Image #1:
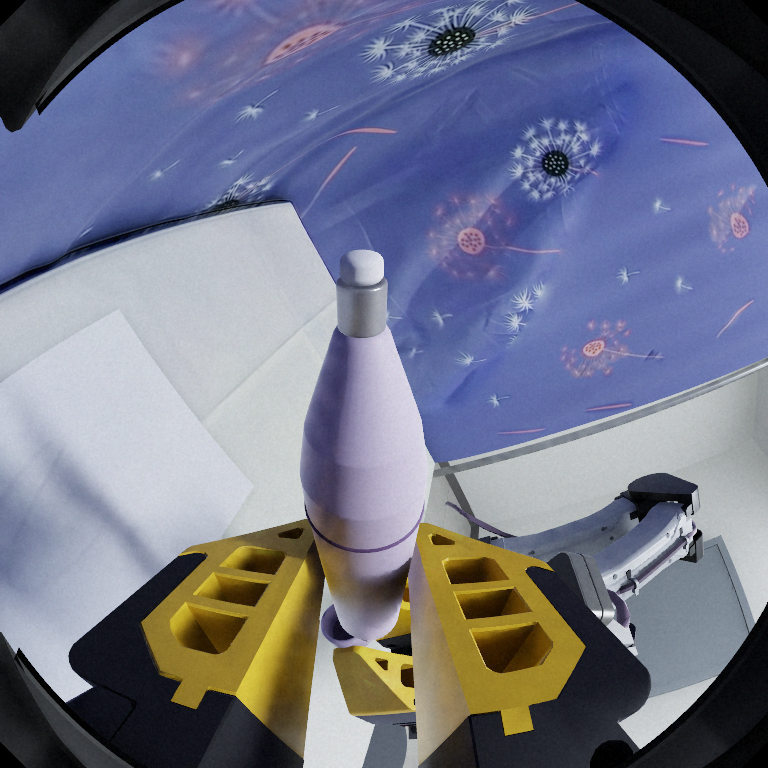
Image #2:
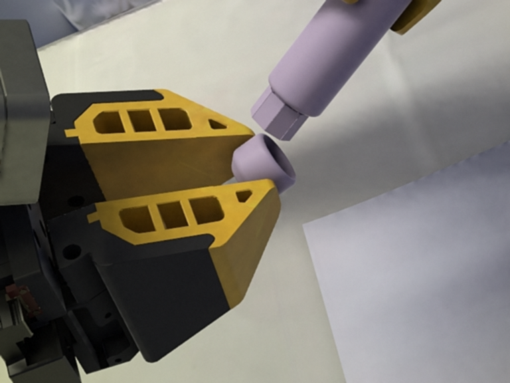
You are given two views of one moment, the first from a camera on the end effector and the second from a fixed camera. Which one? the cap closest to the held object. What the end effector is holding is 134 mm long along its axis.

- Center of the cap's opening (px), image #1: x=343, y=620

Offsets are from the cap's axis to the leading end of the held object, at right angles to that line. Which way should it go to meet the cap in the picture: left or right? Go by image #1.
Left

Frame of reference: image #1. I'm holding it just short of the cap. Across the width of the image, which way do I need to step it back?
To the left.

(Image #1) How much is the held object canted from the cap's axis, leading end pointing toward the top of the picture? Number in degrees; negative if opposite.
6.9
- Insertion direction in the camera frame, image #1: [0.24, 0.83, 0.50]
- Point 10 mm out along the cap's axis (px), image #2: x=302, y=140

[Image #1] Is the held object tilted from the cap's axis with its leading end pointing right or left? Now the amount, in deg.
Left, 15.5°

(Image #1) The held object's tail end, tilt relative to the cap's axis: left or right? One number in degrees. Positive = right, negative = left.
15.5
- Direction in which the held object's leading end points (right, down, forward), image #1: [-0.03, 0.79, 0.61]
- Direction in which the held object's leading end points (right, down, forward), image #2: [-0.58, 0.73, 0.36]
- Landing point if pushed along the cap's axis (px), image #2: x=257, y=133

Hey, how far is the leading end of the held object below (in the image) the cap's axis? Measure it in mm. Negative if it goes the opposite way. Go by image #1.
3.4

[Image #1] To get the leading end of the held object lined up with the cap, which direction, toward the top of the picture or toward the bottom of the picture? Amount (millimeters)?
Up, 3.4 mm
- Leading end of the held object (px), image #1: x=368, y=622
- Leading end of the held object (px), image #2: x=269, y=125
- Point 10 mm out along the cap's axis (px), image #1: x=335, y=611
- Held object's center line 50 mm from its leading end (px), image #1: x=366, y=578
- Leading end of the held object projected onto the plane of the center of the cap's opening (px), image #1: x=371, y=626
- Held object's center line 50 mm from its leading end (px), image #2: x=361, y=7
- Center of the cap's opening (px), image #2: x=279, y=156

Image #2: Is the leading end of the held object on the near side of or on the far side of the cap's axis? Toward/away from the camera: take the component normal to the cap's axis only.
Near side

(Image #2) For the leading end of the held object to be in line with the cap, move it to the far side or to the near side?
Far side
